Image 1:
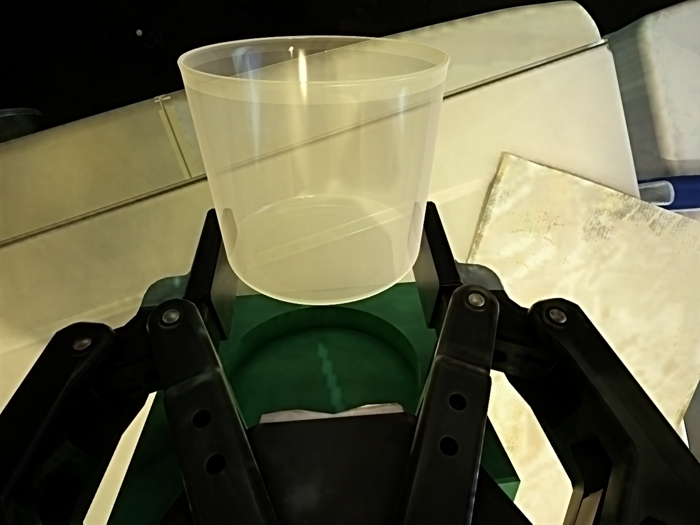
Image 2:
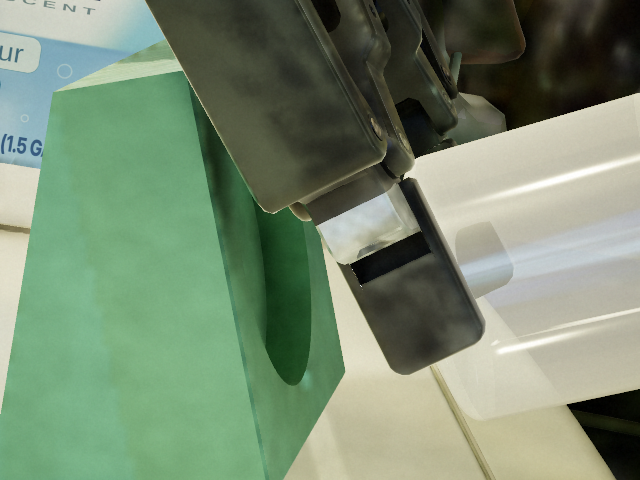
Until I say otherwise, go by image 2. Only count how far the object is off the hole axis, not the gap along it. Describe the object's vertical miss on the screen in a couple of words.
Too far down
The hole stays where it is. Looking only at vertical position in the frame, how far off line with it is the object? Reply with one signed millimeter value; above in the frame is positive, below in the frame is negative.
-17 mm
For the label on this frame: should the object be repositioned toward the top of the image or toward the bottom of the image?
Top
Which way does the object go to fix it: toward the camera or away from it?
Away from the camera, 1 mm.
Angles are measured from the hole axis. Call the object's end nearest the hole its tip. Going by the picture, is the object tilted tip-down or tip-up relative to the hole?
tip-down
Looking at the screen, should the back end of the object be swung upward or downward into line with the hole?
downward
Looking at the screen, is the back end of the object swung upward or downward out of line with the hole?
upward
